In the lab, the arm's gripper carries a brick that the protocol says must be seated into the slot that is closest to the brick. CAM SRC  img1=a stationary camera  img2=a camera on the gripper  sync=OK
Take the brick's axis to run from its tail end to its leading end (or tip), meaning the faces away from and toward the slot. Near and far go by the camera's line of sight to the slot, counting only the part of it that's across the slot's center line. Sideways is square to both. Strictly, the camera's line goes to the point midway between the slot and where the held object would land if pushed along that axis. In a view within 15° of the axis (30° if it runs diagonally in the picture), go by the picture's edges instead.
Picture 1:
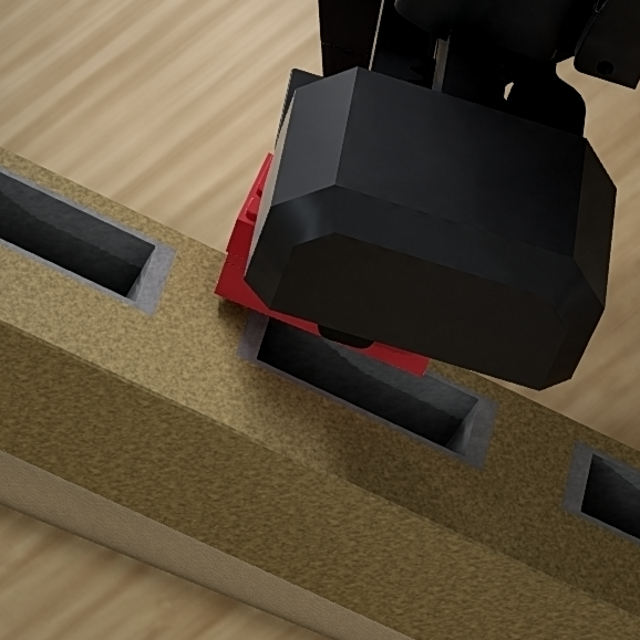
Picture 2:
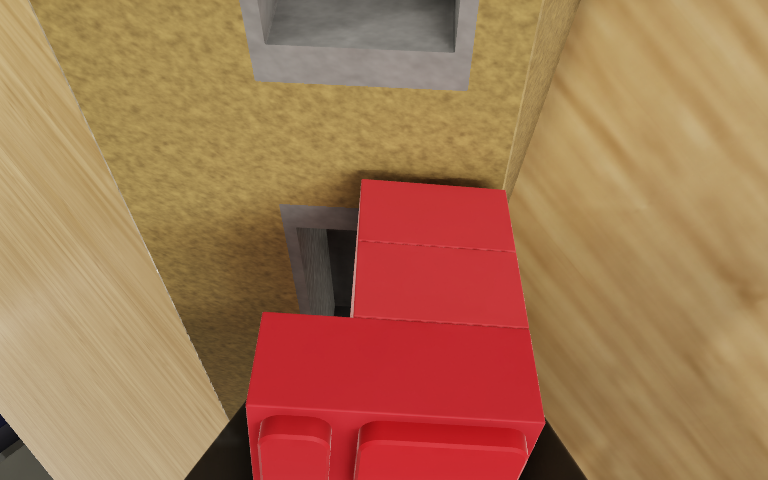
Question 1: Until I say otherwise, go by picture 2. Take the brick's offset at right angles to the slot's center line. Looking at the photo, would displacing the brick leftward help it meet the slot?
Yes

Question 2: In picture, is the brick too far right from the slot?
Yes

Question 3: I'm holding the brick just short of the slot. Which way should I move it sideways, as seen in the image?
Left.

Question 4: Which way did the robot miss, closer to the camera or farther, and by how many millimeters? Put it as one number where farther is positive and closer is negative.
-14.7 mm

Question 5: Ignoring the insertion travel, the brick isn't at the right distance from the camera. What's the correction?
Move it farther from the camera.

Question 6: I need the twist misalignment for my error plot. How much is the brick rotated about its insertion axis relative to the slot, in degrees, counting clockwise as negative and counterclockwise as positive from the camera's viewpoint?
-5°

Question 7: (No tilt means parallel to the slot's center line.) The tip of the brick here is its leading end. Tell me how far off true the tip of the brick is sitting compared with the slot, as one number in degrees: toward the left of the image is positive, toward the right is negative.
3°

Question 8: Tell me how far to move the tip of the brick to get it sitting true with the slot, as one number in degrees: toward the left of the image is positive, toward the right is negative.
-3°

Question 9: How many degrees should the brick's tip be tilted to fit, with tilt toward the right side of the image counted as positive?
3°

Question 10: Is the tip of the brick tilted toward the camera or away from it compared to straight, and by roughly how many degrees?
Away from the camera, 9°
